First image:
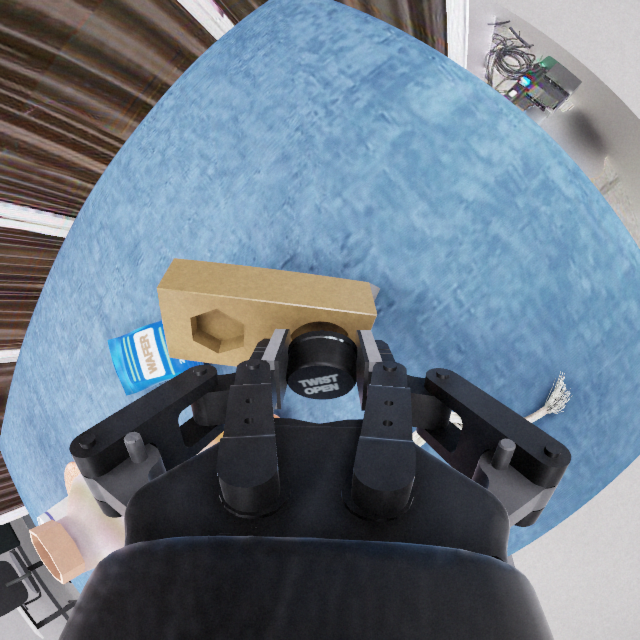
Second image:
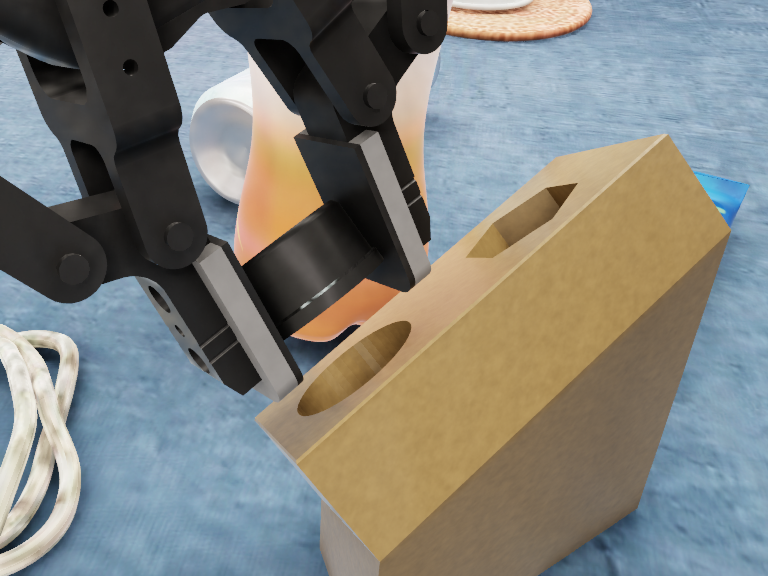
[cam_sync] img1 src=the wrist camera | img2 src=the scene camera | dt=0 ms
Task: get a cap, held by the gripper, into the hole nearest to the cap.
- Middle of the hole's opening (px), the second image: [353, 367]
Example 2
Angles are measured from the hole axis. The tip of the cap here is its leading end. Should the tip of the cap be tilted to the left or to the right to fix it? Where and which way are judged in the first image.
The tip should be tilted to the left.
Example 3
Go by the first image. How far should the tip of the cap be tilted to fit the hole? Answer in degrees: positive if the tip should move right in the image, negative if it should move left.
-4°
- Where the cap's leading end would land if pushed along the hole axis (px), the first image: [321, 325]
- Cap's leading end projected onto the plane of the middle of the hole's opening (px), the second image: [375, 369]
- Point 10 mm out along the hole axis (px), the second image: [327, 334]
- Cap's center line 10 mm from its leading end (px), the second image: [295, 267]
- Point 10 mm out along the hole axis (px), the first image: [320, 358]
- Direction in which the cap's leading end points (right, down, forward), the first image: [0.03, -0.74, 0.67]
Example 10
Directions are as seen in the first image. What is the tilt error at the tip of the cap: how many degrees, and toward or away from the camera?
6° toward the camera
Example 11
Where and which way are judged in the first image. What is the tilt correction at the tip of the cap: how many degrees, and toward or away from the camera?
6° away from the camera
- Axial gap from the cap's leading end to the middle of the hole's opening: 18.8 mm
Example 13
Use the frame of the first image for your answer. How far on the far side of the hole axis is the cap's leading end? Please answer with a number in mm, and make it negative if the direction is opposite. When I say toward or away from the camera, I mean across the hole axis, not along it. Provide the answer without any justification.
-13.7
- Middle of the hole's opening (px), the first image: [319, 344]
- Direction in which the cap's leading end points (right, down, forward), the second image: [0.60, 0.79, 0.10]
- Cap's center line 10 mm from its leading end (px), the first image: [322, 370]
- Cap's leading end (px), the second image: [323, 304]
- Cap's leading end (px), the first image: [322, 353]
